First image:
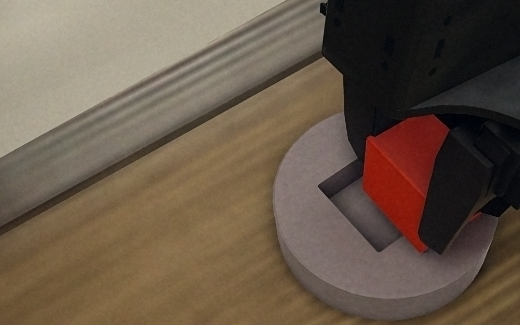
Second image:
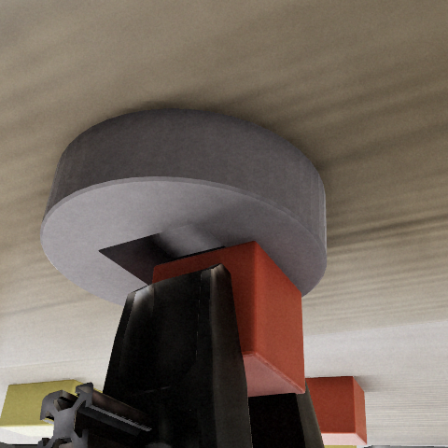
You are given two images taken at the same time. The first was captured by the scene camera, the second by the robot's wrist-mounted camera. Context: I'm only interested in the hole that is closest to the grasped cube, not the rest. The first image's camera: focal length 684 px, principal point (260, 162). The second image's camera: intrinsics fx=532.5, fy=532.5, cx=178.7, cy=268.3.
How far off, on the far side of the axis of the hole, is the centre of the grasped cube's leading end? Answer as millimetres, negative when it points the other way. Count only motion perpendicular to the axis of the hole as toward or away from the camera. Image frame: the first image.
-0.3
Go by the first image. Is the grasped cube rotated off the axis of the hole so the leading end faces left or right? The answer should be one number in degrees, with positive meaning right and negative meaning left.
-1
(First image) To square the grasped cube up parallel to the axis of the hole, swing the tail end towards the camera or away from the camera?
Towards
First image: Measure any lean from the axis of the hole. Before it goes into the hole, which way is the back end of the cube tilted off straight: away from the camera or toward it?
The back end is tilted 2° away from the camera.
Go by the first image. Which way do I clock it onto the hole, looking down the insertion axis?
Counterclockwise
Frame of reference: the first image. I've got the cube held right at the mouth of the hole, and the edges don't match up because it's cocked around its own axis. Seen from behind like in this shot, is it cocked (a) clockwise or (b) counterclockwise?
a
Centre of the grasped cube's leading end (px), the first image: (424, 198)
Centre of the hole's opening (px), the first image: (383, 192)
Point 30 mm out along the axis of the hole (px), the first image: (388, 139)
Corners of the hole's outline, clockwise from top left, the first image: (316, 185), (387, 138), (452, 199), (378, 253)
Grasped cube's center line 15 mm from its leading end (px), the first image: (430, 171)
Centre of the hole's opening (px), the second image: (181, 265)
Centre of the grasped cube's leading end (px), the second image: (229, 278)
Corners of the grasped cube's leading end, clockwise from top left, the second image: (152, 264), (255, 238), (302, 291), (209, 309)
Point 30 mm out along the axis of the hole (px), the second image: (167, 378)
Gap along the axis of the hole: 0.7 mm
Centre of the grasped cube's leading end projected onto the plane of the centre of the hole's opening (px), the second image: (229, 276)
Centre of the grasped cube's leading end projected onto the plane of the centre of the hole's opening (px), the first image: (424, 199)
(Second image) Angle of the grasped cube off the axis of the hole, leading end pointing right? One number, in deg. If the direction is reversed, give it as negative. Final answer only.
-2
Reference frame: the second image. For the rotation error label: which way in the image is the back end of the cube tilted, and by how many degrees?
Right, 2°
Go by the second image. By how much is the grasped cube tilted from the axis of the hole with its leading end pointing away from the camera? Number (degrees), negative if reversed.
2
